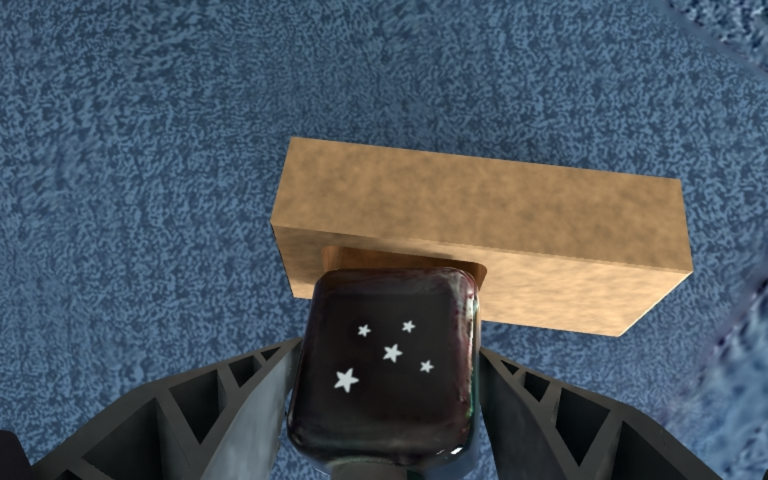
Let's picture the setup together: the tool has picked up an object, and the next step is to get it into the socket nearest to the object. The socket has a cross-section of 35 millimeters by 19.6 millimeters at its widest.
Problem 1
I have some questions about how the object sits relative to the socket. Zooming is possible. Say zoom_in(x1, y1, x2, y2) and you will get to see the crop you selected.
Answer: zoom_in(240, 130, 590, 480)
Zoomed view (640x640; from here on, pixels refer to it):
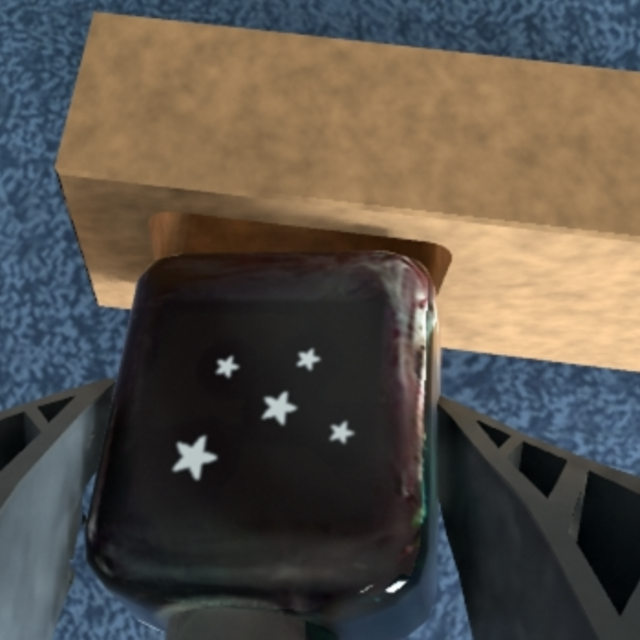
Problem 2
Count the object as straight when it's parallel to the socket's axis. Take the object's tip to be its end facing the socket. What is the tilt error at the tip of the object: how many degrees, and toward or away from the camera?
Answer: 7° away from the camera
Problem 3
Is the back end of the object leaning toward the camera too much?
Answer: Yes
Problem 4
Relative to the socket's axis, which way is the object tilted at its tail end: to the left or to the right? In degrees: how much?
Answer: 0°
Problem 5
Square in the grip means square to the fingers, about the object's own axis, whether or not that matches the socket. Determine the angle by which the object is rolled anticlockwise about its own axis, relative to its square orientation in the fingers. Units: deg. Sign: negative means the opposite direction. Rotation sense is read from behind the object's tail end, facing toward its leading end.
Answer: +12
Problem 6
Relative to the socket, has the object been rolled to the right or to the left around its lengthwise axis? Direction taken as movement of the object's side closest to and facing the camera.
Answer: left
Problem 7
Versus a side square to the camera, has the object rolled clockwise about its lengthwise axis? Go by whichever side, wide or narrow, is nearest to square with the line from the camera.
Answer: no
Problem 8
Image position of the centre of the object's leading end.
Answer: (293, 292)
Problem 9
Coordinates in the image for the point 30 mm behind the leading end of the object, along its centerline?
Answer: (264, 545)
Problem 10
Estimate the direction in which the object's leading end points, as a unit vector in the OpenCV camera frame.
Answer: [0.11, -0.81, 0.58]
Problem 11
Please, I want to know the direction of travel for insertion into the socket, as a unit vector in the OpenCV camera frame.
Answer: [0.12, -0.87, 0.47]
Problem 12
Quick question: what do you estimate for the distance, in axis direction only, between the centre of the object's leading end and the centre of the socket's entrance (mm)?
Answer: 3.8 mm
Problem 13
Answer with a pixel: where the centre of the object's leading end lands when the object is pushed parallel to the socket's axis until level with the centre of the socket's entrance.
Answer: (296, 263)
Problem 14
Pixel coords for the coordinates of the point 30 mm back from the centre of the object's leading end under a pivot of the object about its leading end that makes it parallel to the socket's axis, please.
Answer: (261, 554)
